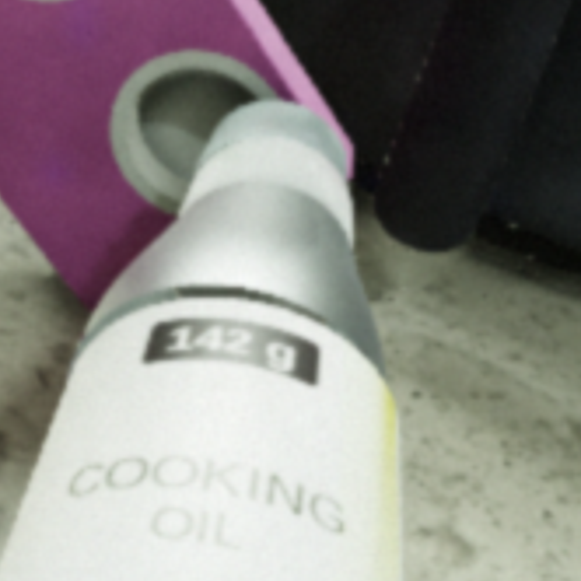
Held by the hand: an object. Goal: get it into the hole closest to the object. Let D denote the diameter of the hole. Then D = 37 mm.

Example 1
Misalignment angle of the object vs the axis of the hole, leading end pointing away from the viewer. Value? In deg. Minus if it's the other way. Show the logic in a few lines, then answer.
Leading end at (276, 162)
50 mm back along its center line: (254, 284)
If it were straight, that would be at (254, 272)
The difference has a component of 12.7 px away from the viewer
At about 4.45 px/mm, that's 12.7 / 4.45 = 2.9 mm
Its rear end leans asin(2.9 / 50) = 3° that way, so its leading end points toward the viewer
=> -3
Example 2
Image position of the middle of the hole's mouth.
(199, 139)
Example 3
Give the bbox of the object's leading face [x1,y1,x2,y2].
[207, 98, 347, 223]
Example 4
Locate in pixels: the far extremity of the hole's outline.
(181, 203)
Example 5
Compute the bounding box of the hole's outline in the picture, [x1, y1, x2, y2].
[127, 67, 273, 206]
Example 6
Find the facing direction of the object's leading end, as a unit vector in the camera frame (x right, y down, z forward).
[0.01, -0.42, 0.91]
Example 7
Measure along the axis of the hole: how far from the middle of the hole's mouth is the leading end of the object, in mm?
8.0 mm
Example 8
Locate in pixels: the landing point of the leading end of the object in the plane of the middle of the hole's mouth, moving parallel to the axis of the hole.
(279, 149)
